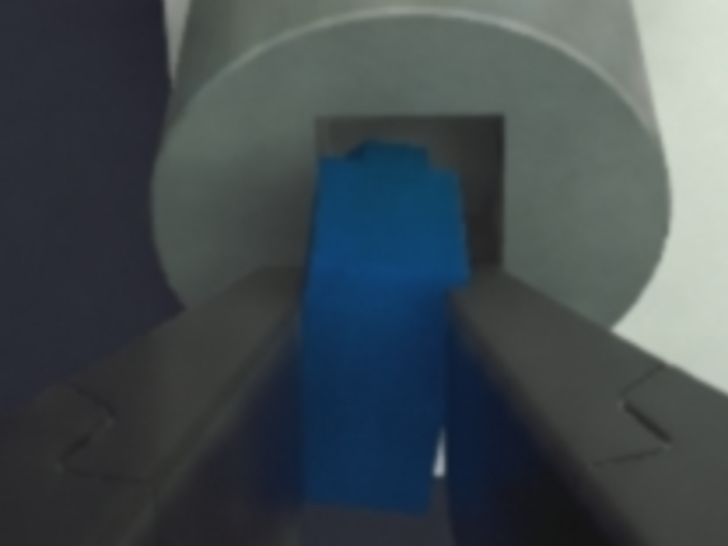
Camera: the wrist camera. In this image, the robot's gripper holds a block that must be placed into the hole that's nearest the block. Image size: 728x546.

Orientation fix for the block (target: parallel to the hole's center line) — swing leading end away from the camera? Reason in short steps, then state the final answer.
If it were straight, the block would be seen about 43° from end-on
It's seen about 28° from end-on
Its rear end leans 43 - 28 = 15° towards the camera, so its leading end points away from the camera
Answer: no
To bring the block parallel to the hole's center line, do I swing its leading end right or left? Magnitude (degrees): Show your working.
Leading end at (372, 224)
20 mm back along its center line: (372, 344)
If it were straight, that would be at (367, 396)
The difference has a component of 4.2 px right
At about 12.37 px/mm, that's 4.2 / 12.37 = 0.3 mm
Its rear end leans asin(0.3 / 20) = 1° that way, so its leading end points left
Answer: right, 1 deg
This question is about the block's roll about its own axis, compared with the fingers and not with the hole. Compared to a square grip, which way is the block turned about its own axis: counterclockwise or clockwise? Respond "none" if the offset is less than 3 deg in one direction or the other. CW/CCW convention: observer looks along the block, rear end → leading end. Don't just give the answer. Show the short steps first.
Across its leading end, its midline runs from (330, 219) to (414, 229)
Square in the fingers, that would run from (329, 225) to (415, 223)
So it's rolled about 9° clockwise
Answer: clockwise
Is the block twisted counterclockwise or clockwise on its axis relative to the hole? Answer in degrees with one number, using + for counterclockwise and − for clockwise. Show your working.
Across its leading end, its midline runs from (330, 219) to (414, 229)
Matched to the hole, that would run from (329, 225) to (415, 222)
So it's rolled about 10° clockwise
Answer: -10
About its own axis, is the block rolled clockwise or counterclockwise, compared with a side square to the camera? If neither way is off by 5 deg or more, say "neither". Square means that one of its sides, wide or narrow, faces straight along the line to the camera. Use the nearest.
clockwise
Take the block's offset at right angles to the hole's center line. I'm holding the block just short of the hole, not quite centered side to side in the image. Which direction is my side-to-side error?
Leftward.
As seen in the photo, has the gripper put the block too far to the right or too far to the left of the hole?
It has put it too far to the left.
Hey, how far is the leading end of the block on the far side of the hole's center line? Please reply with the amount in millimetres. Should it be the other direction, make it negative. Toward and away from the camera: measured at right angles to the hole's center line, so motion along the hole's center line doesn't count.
-2.5
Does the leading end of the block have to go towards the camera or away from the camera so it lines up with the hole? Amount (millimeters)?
away, 2.5 mm
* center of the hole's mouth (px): (412, 224)
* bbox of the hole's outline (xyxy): [314, 113, 506, 327]
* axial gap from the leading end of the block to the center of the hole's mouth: 2.7 mm
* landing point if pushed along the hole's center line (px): (373, 204)
